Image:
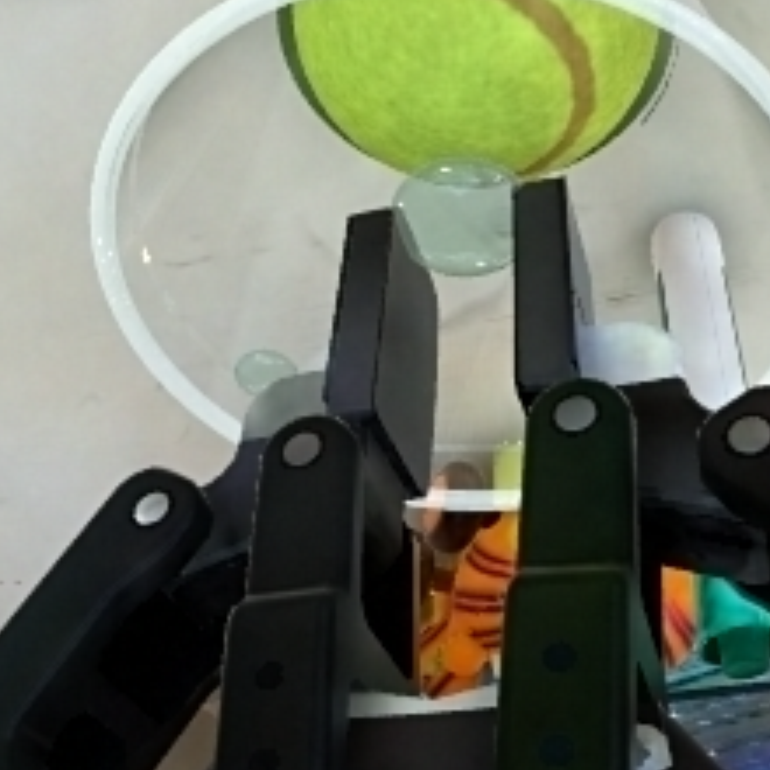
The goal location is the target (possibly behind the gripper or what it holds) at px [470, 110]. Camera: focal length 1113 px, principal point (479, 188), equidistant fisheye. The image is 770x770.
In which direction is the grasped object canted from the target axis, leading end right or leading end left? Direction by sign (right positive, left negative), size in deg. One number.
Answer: -1

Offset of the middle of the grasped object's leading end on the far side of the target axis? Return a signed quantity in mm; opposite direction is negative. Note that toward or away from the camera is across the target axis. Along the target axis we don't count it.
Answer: 4

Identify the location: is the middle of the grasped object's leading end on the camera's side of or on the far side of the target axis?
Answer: Far side

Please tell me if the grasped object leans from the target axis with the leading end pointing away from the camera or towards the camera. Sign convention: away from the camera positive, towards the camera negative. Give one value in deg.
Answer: -1

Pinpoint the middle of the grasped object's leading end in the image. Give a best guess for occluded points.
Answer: (464, 204)

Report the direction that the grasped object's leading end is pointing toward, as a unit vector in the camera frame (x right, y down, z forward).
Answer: [0.02, -0.65, 0.76]

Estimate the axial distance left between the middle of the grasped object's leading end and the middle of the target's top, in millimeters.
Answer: 18

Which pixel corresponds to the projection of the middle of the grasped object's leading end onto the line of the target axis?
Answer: (466, 183)

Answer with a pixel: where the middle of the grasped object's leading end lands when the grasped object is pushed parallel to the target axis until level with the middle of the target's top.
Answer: (468, 131)

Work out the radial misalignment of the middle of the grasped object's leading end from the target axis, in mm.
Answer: 4
